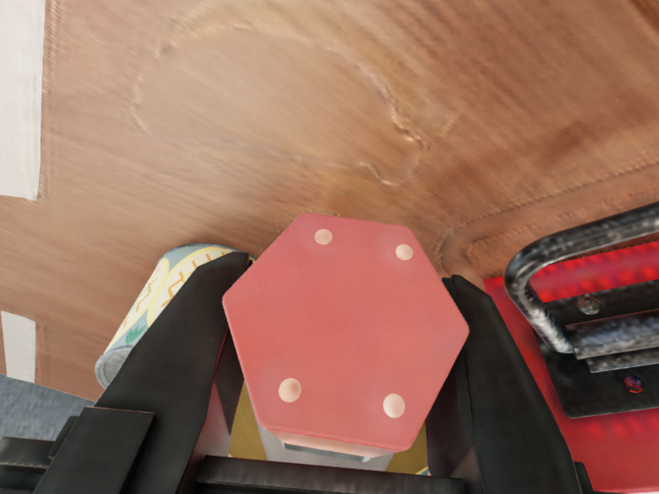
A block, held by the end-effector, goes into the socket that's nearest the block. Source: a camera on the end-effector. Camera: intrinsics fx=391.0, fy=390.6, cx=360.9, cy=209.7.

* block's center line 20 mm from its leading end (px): [341, 344]
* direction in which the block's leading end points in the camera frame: [-0.09, 0.55, 0.83]
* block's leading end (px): [338, 365]
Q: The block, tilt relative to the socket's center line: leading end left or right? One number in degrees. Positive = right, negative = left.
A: 1.1
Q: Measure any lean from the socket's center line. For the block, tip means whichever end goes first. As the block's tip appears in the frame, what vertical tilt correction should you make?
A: Tip tilted down
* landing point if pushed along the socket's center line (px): [334, 380]
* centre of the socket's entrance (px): [334, 378]
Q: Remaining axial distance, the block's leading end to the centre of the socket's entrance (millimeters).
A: Can't tell exactly when looking along the axis: probably 8 to 21 mm. A side view would help.
